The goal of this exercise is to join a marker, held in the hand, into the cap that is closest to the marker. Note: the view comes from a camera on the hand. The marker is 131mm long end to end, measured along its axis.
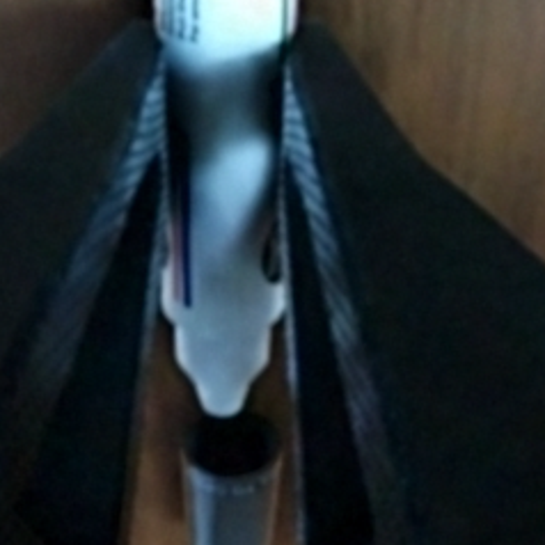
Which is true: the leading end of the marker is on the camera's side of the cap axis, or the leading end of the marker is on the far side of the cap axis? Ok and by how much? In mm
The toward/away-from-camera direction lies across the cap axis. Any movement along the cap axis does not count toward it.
Camera's side, 0.5 mm

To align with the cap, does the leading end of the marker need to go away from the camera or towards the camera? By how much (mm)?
Away, 0.5 mm

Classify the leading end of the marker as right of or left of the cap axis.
Left

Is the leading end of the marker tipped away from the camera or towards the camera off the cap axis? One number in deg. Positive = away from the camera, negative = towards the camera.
-1

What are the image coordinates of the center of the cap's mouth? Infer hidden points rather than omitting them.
(231, 442)

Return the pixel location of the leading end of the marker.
(222, 429)

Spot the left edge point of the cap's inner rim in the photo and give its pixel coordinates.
(187, 441)

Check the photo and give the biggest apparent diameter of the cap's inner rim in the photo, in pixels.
88 px

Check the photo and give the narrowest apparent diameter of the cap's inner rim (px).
62 px

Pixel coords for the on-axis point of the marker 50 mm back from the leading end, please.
(224, 162)

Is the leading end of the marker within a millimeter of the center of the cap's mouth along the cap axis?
No

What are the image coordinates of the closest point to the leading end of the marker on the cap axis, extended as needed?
(232, 427)

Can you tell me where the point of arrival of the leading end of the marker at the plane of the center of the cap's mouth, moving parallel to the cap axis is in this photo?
(222, 444)
